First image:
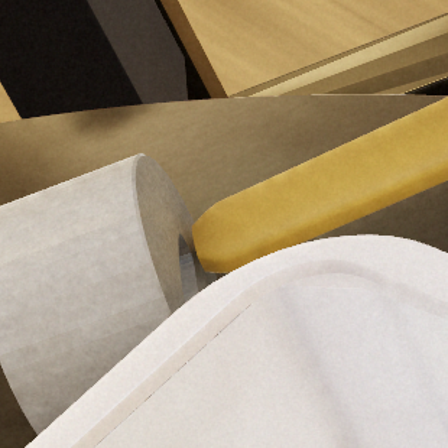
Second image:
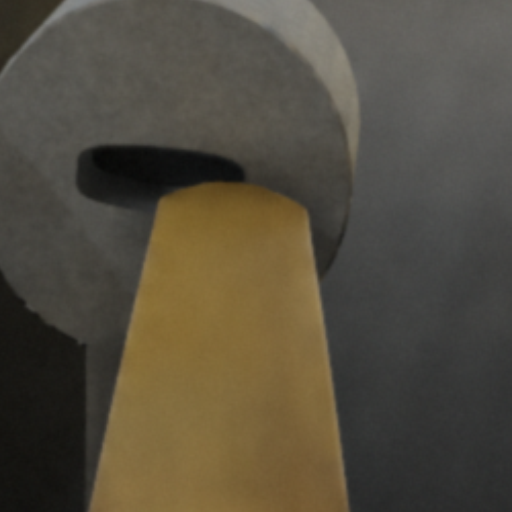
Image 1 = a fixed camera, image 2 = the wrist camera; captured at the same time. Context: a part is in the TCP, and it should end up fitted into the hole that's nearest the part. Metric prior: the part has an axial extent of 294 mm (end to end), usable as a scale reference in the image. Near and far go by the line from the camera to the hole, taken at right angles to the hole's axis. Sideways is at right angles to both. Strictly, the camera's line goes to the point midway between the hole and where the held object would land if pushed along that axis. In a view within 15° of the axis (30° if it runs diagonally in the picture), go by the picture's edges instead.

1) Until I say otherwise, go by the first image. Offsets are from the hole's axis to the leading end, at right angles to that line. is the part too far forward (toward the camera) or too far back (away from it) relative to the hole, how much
too far back, 9.2 mm
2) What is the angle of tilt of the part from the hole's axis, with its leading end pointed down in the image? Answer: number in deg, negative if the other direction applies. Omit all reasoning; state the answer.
2
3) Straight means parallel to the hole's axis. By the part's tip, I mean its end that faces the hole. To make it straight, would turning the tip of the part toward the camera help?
No
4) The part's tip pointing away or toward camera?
toward
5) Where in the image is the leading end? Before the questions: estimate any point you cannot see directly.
[198, 248]
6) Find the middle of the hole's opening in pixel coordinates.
[188, 278]
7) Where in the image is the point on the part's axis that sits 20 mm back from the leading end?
[292, 210]
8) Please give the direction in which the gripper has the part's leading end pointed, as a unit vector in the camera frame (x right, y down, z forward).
[-0.90, 0.38, 0.21]
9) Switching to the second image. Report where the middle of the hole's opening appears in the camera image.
[160, 180]
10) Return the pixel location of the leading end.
[232, 203]
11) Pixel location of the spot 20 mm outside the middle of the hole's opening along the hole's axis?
[140, 223]
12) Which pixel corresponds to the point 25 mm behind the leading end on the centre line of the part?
[228, 263]
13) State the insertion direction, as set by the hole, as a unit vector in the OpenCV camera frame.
[0.02, -0.14, 0.99]
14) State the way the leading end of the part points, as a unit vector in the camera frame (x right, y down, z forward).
[-0.05, -0.15, 0.99]
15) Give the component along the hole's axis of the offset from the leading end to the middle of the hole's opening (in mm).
1.9
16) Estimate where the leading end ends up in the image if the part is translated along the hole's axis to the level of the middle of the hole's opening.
[234, 199]
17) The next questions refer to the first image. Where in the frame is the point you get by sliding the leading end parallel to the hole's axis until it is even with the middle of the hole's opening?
[189, 252]
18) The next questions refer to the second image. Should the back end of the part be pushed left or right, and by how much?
Left, 4°
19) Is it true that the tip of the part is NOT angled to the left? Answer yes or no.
no
